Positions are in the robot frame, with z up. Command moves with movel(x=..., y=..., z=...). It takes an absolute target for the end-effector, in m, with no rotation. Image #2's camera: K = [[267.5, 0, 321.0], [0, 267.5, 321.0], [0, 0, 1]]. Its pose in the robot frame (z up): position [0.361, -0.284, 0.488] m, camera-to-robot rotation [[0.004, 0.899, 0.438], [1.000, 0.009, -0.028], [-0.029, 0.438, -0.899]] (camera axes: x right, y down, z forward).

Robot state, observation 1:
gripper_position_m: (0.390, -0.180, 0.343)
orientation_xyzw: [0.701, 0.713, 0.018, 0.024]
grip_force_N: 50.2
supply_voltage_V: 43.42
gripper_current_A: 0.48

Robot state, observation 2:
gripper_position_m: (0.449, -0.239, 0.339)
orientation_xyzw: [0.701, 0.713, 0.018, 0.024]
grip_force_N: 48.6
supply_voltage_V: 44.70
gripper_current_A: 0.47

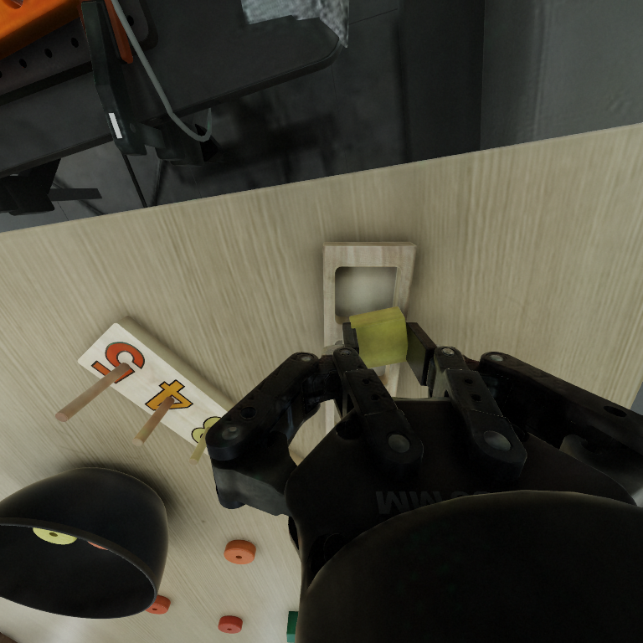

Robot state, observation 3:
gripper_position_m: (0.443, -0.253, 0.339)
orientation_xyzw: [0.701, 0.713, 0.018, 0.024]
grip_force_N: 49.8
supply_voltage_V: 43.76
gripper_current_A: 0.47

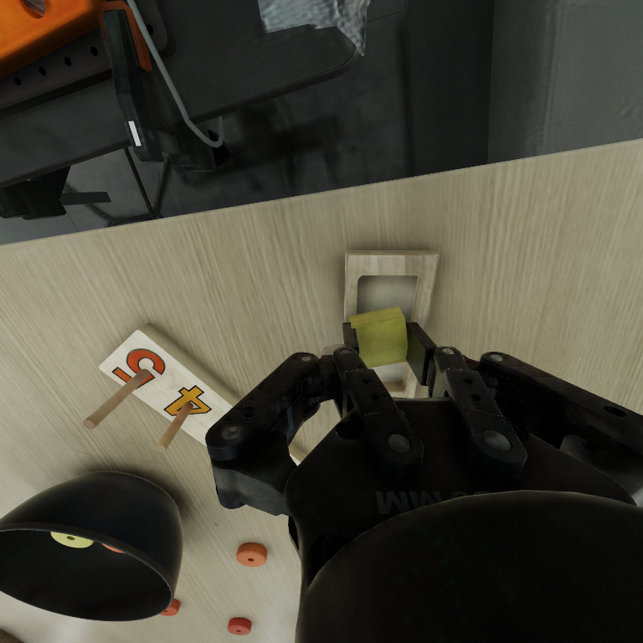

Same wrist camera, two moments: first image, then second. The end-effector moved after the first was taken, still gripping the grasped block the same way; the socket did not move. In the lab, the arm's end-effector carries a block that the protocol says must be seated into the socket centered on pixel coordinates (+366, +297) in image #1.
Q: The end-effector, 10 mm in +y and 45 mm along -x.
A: movel(x=0.398, y=-0.243, z=0.339)
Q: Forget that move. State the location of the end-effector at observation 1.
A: (0.390, -0.180, 0.343)
